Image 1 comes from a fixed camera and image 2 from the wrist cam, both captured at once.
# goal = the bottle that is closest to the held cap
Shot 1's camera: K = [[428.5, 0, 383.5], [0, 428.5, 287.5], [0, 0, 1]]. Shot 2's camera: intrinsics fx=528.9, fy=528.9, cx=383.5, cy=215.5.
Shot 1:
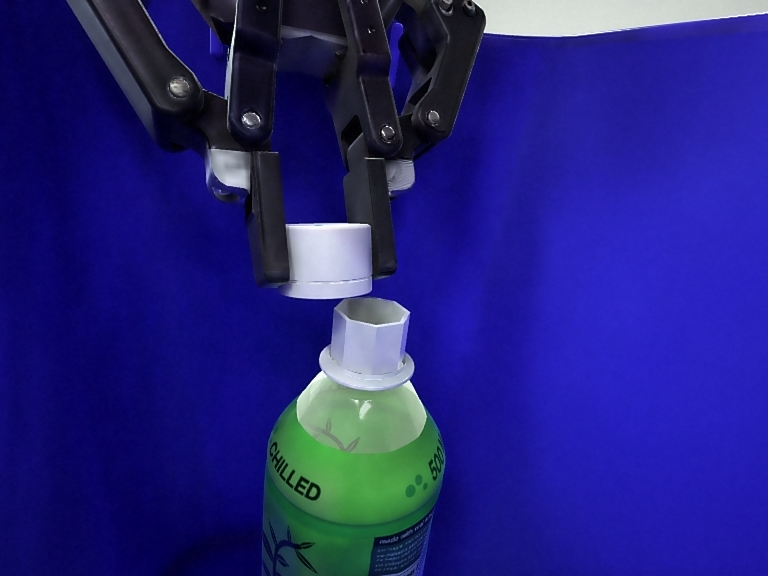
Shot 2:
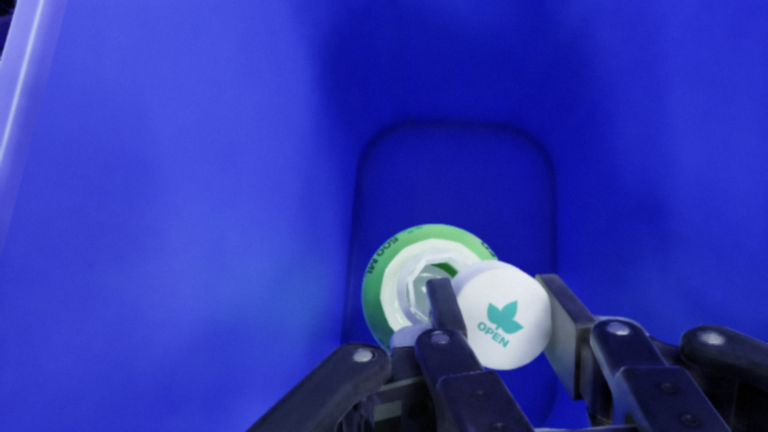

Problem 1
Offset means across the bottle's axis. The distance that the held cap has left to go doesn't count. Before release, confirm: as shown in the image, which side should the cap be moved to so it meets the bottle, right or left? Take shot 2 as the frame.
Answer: Left

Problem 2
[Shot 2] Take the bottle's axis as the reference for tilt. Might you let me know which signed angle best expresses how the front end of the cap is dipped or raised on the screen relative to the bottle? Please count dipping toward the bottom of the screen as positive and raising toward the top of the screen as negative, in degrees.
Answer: -12°

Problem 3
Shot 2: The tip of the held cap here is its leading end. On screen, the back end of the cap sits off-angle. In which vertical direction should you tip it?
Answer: Up

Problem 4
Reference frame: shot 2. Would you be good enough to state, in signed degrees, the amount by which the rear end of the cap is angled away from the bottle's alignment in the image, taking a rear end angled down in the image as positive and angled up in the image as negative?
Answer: +12°

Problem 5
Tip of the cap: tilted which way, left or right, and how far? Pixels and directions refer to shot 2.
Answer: 2° to the left

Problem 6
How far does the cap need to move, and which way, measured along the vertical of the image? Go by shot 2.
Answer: 6.1 mm toward the top

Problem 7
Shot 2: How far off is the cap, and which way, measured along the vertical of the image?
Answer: 6.1 mm toward the bottom
